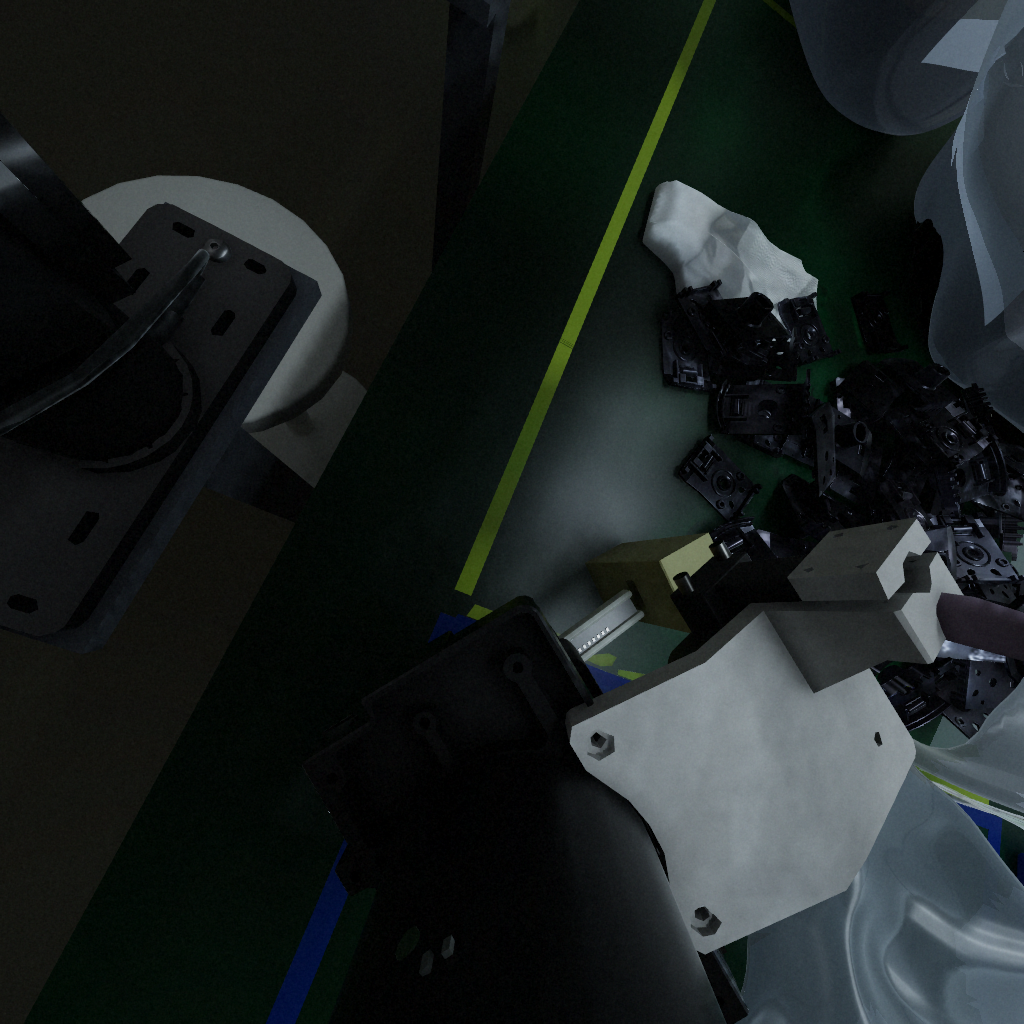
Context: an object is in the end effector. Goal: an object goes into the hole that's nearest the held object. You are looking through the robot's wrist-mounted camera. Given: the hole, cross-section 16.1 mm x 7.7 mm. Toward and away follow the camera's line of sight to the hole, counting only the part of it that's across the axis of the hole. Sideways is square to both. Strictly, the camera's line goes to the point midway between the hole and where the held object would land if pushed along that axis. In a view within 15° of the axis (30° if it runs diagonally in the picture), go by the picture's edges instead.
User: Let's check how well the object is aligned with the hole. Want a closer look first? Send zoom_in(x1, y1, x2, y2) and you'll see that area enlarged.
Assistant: zoom_in(570, 550, 690, 670)
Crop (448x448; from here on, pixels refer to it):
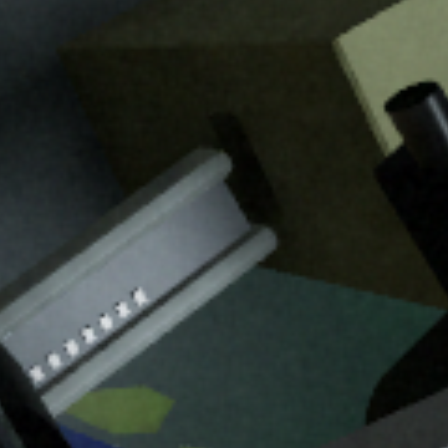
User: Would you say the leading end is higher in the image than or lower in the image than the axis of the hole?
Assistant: Lower
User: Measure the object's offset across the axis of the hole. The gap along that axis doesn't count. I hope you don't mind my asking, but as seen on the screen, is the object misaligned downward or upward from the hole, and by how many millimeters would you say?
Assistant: Downward, 2.6 mm
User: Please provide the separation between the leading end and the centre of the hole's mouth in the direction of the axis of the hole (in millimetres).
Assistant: 3.0
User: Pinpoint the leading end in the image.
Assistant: [242, 193]
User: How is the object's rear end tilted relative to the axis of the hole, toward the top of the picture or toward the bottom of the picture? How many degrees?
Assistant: 5° down
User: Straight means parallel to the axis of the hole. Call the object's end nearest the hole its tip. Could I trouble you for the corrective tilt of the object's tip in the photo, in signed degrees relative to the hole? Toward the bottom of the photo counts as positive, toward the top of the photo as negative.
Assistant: +5°
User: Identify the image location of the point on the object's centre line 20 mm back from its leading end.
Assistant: [127, 278]
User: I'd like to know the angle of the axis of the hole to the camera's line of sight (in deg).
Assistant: 63
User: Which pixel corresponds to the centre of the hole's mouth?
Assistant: [246, 167]
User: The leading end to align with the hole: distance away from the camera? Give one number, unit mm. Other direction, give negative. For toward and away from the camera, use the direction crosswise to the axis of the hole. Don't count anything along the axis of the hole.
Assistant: 0.6
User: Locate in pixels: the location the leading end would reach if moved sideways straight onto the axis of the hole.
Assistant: [229, 177]
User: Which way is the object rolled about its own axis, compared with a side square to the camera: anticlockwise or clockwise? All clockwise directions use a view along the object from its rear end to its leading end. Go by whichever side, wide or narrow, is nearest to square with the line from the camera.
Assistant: Clockwise
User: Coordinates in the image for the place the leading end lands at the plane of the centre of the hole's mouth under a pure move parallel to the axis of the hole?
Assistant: [259, 182]
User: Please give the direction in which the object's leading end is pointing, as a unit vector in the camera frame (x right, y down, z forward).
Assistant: [0.83, -0.49, 0.27]
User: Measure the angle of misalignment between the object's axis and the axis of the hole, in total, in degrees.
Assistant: 6
